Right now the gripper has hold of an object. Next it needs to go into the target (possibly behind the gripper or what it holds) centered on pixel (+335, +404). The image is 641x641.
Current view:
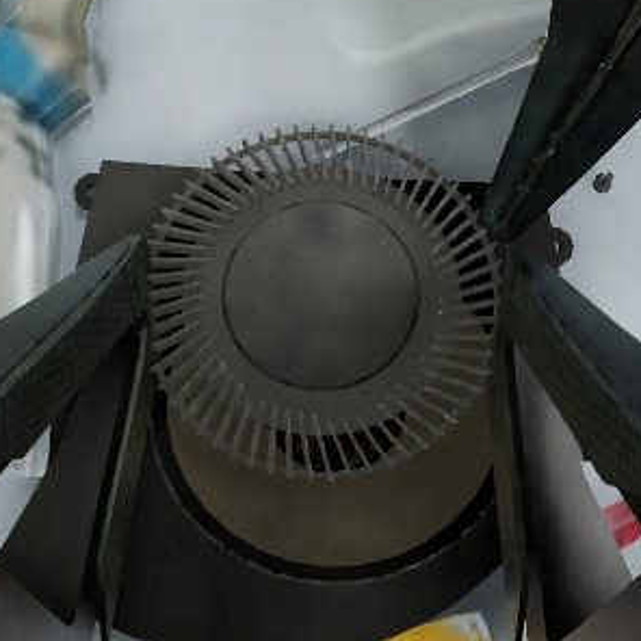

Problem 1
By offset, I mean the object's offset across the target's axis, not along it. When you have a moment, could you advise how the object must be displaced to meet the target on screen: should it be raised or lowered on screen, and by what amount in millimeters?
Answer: Lowered, 17 mm
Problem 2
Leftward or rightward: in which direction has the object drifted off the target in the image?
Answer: Leftward
